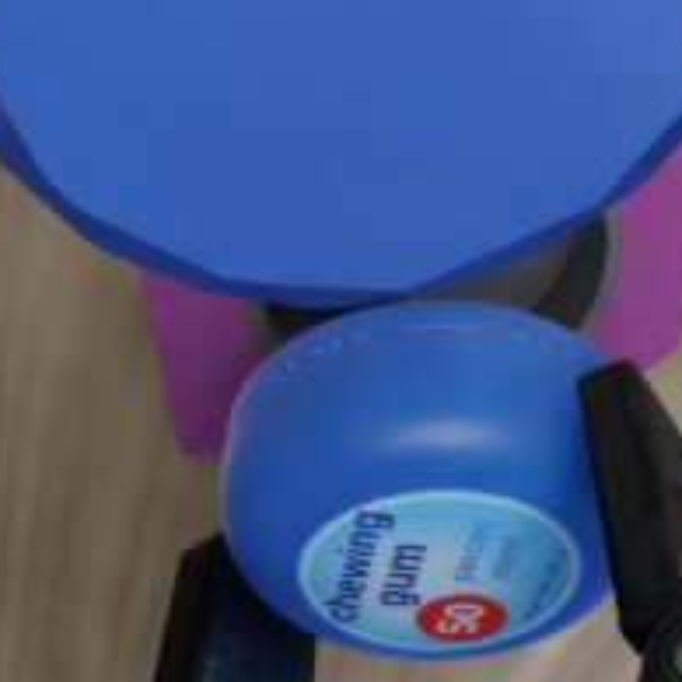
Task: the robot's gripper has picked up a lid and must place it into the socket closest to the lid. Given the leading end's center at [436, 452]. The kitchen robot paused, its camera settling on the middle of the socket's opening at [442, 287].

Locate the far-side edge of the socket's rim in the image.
[489, 399]
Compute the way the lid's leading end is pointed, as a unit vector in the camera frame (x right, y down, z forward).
[-0.08, -0.49, 0.87]
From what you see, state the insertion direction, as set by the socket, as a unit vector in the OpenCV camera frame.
[-0.34, -0.47, 0.81]
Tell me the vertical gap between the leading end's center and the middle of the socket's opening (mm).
34.5
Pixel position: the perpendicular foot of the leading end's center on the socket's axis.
[516, 437]
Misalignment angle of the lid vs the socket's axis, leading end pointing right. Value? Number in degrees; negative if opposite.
+15
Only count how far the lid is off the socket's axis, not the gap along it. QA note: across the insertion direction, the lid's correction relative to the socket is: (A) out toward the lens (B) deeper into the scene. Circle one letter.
B
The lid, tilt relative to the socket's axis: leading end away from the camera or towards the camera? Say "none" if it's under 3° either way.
Away
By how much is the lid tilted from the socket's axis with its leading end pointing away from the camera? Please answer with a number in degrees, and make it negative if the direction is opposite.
+5
